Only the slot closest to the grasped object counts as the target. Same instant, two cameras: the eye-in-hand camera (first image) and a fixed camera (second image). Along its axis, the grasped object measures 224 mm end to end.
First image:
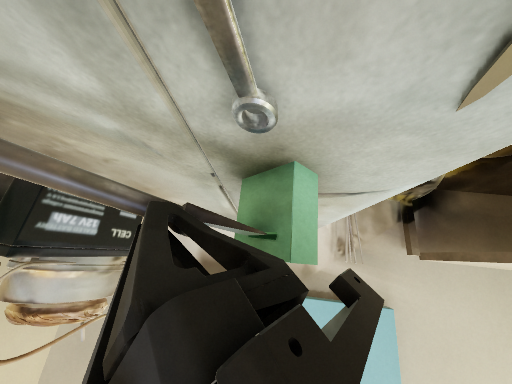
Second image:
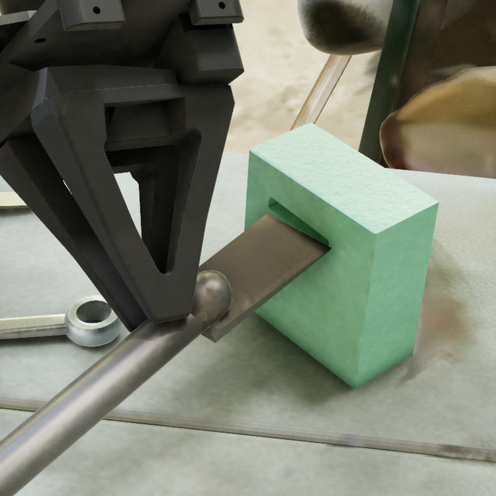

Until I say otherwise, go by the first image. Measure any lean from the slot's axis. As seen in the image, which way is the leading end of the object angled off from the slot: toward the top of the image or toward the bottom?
bottom
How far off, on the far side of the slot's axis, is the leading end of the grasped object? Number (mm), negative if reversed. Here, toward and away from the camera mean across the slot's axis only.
+3.9
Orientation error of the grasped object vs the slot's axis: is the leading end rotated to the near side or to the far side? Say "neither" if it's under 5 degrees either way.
Near side
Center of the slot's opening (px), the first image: (261,235)
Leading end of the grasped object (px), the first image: (255,234)
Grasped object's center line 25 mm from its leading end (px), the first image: (227,225)
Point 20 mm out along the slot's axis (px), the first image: (241,232)
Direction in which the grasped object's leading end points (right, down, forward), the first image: [0.82, 0.37, 0.45]
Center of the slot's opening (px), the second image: (298,222)
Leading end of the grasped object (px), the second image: (298,231)
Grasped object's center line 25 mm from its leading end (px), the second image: (255,267)
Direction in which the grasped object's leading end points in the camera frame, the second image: [0.65, -0.53, 0.55]
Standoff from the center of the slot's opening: 3.2 mm
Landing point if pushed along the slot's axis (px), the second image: (305,228)
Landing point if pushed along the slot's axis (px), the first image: (258,235)
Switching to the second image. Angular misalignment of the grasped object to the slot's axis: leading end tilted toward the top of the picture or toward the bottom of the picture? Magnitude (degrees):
Up, 11 degrees
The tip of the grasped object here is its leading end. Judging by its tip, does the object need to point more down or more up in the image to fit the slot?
down
